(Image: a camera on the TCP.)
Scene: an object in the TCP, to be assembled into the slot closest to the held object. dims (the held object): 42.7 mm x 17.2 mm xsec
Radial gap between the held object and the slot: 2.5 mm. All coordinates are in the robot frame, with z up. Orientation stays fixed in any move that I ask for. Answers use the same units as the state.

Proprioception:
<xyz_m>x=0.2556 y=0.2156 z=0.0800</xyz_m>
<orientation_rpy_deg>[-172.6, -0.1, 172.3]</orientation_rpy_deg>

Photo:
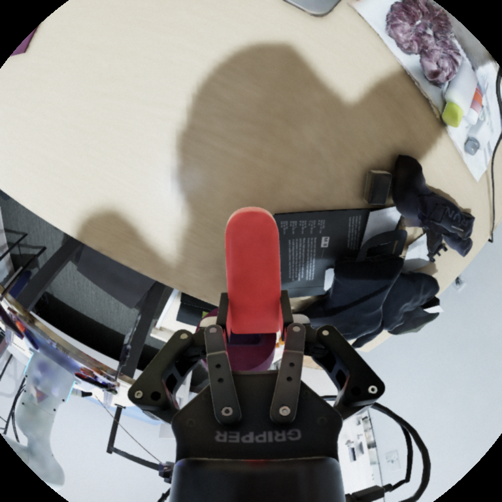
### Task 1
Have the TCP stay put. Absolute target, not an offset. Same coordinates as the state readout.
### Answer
x=0.2556 y=0.2156 z=0.0800
